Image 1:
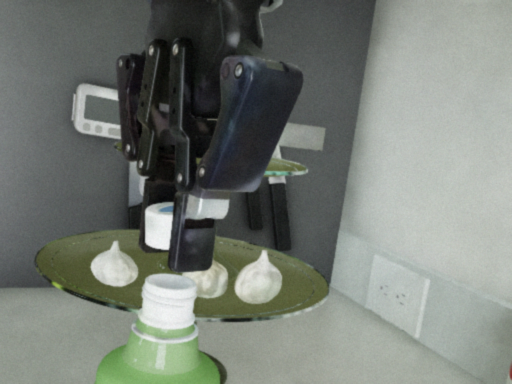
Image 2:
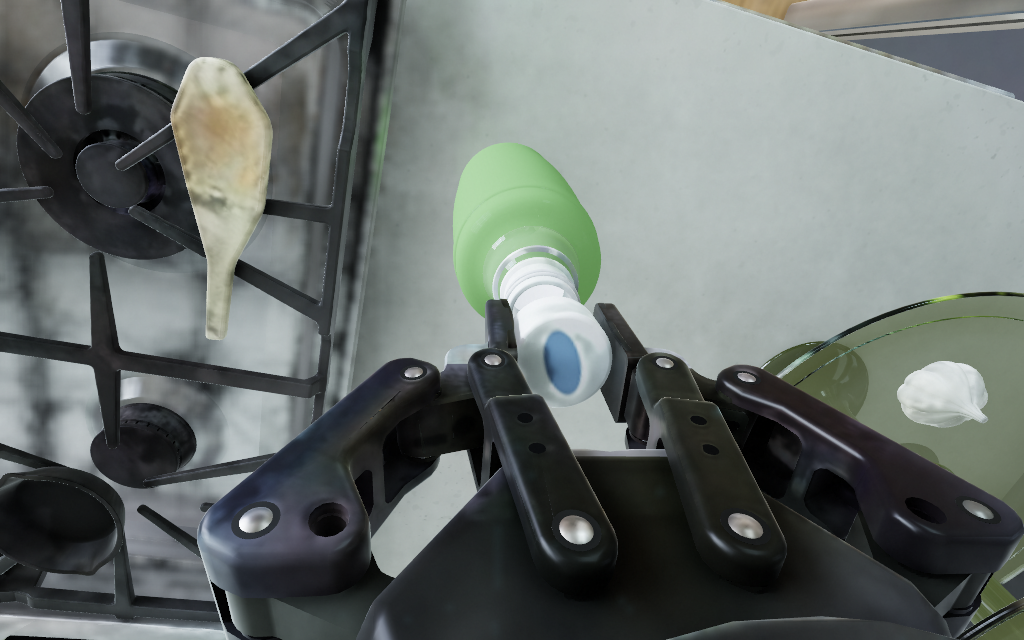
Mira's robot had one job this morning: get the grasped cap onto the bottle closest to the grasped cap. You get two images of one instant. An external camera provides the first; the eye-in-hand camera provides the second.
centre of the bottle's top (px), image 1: (171, 281)
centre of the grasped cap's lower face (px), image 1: (175, 241)
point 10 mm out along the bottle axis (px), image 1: (173, 262)
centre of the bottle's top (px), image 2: (543, 314)
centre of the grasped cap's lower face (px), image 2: (552, 341)
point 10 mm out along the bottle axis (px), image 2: (547, 327)
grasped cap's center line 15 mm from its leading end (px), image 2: (561, 360)
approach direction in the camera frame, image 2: [-0.08, -0.43, 0.90]
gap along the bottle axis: 20.9 mm
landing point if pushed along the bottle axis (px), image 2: (543, 313)
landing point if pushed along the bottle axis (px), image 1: (170, 281)
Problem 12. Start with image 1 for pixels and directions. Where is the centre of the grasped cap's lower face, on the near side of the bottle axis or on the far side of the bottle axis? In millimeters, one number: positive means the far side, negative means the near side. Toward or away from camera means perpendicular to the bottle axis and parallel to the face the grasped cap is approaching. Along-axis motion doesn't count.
-0.1
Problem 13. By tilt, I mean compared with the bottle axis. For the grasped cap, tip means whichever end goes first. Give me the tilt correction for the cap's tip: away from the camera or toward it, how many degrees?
Toward the camera, 3°
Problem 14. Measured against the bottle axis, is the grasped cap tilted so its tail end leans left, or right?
left
